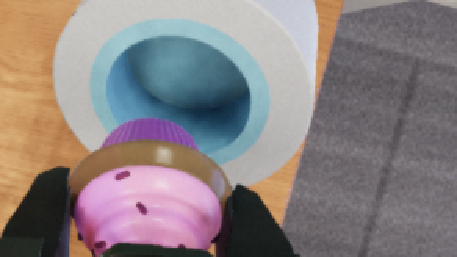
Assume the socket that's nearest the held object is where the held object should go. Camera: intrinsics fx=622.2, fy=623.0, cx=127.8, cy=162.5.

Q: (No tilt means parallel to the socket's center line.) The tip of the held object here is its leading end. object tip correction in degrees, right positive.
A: 12

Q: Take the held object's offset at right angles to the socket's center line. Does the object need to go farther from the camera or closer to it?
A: Closer to the camera, by 5.2 mm.

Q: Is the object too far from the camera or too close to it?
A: Too far from the camera, by 5.2 mm.

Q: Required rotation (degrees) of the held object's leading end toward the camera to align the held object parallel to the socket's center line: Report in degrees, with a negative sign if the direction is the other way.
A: -1
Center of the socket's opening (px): [176, 100]
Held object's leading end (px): [149, 148]
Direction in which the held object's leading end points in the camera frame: [0.04, -0.72, 0.70]
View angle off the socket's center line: 38°
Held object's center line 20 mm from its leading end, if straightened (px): [135, 189]
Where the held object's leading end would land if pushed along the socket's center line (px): [163, 108]
